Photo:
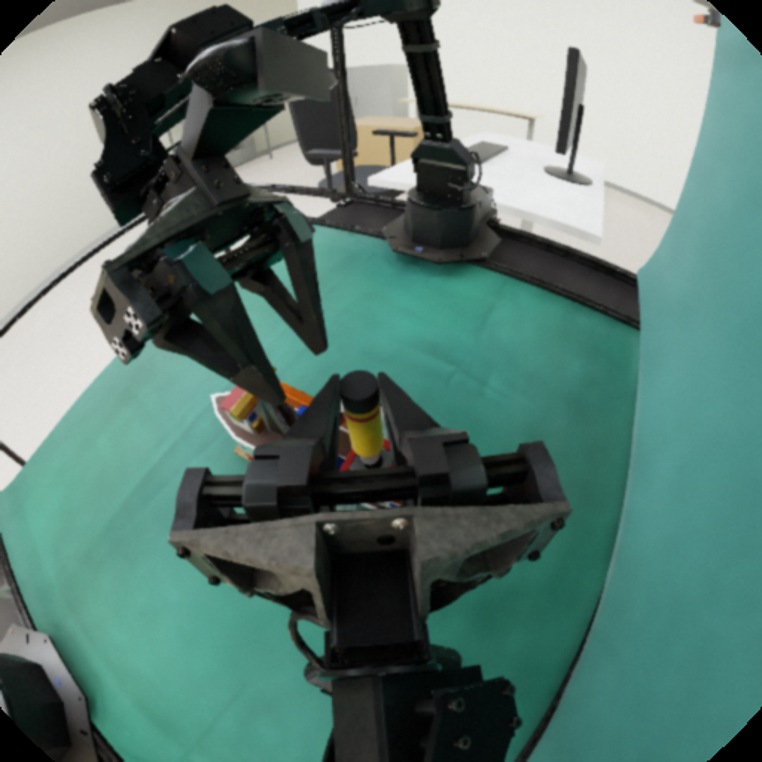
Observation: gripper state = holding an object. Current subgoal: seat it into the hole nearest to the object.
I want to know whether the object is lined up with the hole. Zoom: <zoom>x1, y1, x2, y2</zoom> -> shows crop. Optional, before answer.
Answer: <zoom>280, 360, 430, 510</zoom>
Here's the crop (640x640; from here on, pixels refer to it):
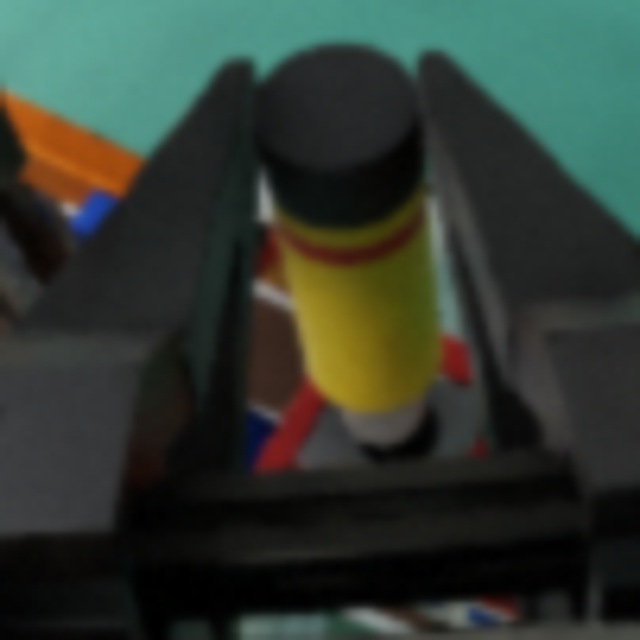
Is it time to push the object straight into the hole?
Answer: Not yet. Swing the object's back end 3° nearer to the camera, pivoting on its bottom. Shift the object 2 mm to the right and 2 mm nearer to the camera. Then push it straight in.
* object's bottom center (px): [384, 417]
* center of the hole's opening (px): [398, 430]
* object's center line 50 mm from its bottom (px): [357, 251]
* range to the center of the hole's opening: 25.8 cm
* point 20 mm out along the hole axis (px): [390, 376]
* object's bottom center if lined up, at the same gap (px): [397, 427]
